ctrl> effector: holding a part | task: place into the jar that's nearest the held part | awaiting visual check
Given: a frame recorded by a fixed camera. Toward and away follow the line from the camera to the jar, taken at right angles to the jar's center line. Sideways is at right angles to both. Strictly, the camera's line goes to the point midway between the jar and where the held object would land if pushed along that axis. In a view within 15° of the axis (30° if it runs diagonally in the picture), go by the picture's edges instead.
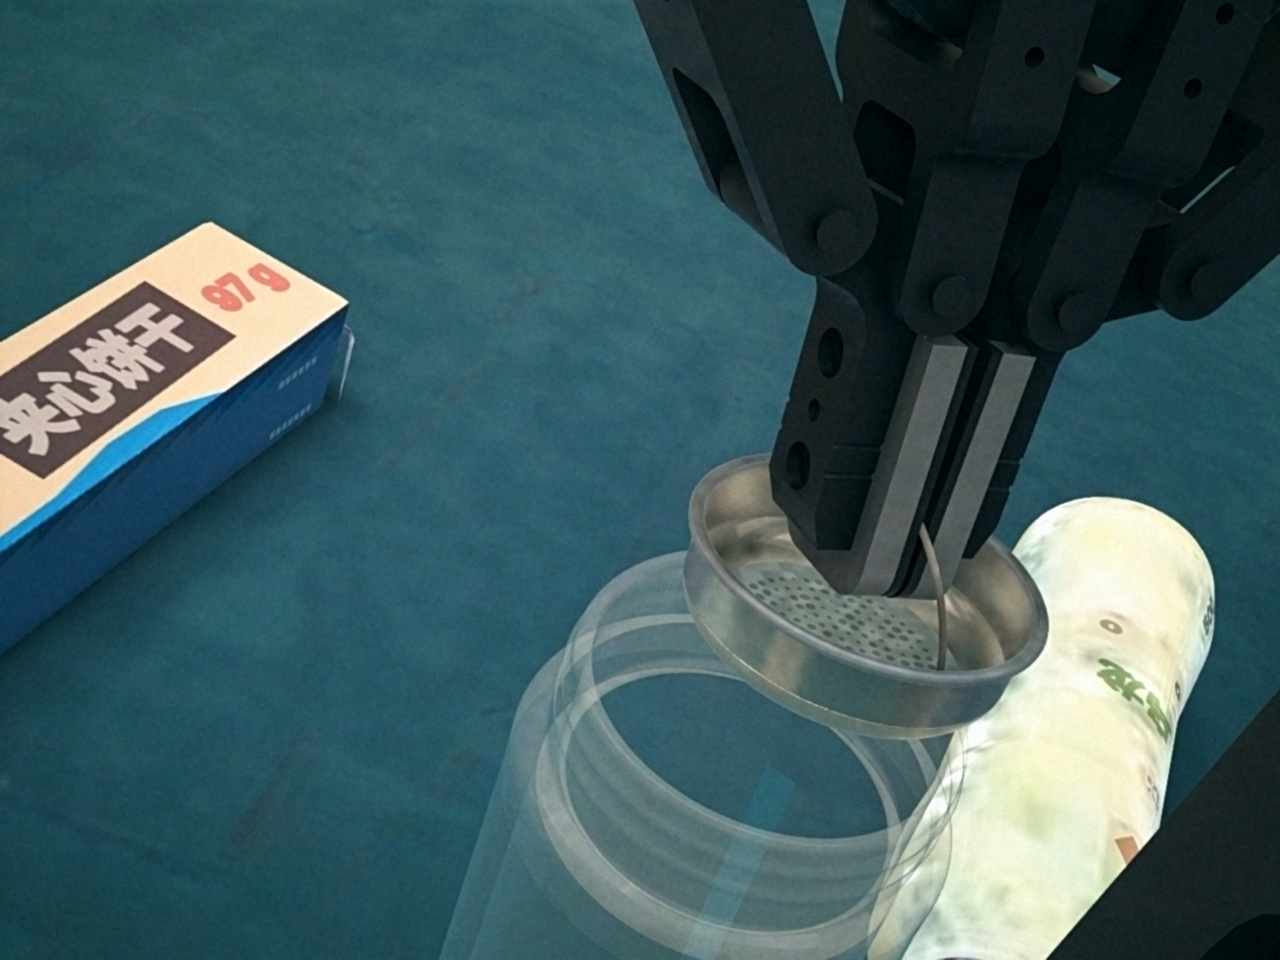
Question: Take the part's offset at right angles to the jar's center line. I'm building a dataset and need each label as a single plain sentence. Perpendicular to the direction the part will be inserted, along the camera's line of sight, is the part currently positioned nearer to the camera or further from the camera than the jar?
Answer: It is positioned further from the camera.

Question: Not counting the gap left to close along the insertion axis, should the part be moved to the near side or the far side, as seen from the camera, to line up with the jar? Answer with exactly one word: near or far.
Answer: near

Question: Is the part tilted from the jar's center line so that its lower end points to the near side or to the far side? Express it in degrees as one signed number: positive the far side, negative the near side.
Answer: -9
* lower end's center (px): (833, 645)
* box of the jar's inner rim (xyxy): [593, 558, 954, 834]
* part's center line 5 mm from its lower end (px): (845, 617)
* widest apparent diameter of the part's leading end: 310 px
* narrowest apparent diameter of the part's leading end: 162 px
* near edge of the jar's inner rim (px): (718, 811)
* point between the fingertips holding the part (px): (874, 520)
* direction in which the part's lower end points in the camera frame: [-0.29, 0.82, 0.49]
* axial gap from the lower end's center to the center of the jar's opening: 8.4 mm
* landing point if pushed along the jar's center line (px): (814, 686)
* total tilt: 9°
